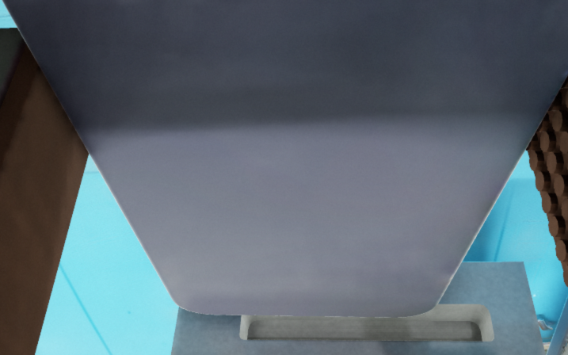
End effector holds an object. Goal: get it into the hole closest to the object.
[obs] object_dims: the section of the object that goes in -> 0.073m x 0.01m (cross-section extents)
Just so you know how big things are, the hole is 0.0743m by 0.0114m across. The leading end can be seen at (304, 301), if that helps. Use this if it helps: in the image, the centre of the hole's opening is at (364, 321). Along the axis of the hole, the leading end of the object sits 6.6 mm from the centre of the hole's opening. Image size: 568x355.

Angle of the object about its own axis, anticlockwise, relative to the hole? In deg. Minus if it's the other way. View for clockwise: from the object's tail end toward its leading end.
0.5
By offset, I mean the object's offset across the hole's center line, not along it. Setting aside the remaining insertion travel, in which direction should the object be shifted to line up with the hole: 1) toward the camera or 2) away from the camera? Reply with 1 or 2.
1
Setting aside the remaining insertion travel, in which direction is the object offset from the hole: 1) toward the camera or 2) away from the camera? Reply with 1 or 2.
2
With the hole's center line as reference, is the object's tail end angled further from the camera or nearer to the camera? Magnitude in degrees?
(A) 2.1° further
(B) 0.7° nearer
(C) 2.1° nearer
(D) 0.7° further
C
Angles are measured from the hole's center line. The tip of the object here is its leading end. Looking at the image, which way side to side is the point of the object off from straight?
Left
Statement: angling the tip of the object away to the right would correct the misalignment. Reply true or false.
true
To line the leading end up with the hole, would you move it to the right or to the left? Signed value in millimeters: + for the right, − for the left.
17.2
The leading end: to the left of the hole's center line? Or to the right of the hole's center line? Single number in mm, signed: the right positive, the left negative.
-17.2
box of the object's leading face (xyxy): [198, 285, 411, 319]
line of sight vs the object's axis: 21.2°
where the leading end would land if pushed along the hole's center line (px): (306, 310)
